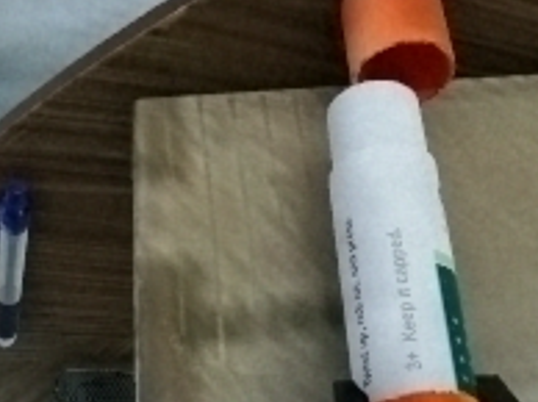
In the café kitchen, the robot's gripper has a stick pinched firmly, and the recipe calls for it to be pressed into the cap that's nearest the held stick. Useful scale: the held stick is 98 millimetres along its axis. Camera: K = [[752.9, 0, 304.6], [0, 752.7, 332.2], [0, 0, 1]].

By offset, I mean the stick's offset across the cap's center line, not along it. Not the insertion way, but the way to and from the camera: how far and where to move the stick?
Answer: 3 mm closer to the camera
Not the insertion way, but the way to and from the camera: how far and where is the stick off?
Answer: 3 mm too far from the camera
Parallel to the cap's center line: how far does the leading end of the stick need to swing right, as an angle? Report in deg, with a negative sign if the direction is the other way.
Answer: -1
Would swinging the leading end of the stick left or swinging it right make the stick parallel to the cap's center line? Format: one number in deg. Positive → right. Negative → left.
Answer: -1
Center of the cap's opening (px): [403, 76]
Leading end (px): [372, 111]
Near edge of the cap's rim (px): [398, 43]
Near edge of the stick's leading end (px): [366, 81]
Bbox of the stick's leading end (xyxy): [327, 80, 418, 140]
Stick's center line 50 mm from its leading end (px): [398, 287]
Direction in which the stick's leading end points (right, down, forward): [-0.09, -0.92, 0.38]
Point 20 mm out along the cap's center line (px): [415, 142]
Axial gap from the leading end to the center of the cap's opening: 6 mm
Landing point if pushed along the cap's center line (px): [369, 92]
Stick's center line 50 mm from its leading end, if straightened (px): [402, 287]
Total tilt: 1 deg
